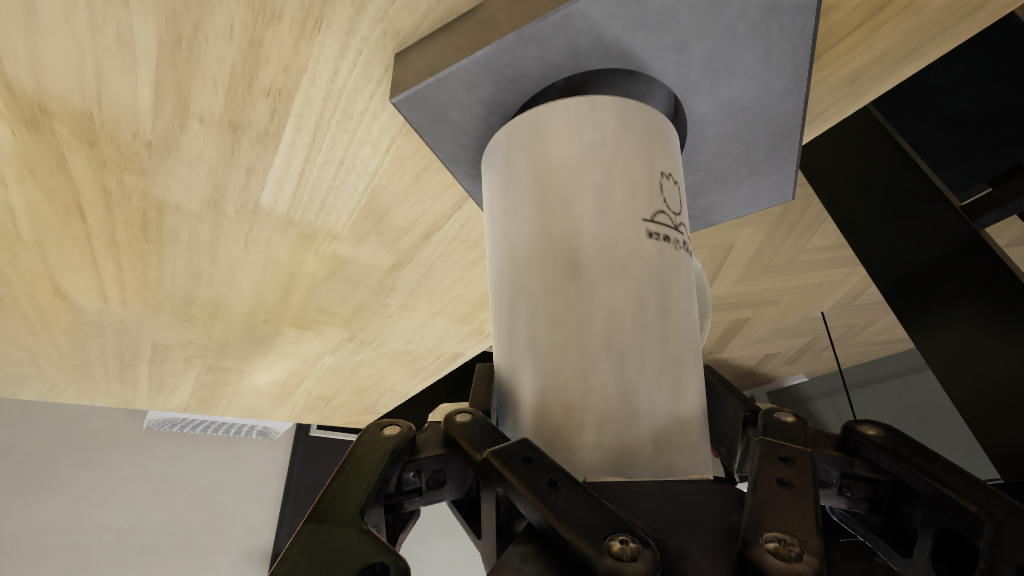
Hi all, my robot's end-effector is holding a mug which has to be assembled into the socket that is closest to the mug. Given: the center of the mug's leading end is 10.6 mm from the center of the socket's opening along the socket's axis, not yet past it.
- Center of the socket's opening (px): (589, 159)
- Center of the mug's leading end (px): (576, 166)
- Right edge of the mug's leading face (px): (678, 146)
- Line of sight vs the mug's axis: 55°
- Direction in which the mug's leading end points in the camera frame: [-0.02, -0.94, 0.33]
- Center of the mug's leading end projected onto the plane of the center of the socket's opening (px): (573, 149)

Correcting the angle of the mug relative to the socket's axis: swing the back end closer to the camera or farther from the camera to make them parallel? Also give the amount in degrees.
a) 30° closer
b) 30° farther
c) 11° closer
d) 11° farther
c

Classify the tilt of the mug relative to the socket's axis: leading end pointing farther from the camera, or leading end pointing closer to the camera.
Closer

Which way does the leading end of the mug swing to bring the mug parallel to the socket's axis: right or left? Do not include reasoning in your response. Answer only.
Left

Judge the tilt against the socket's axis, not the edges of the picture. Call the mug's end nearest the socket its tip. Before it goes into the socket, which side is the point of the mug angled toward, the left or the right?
It's angled toward the right.

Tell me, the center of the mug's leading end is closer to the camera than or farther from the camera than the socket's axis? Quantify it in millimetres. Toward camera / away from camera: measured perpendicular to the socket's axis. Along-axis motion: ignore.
8.3 mm closer

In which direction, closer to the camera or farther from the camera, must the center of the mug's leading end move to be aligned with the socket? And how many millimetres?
8.3 mm farther
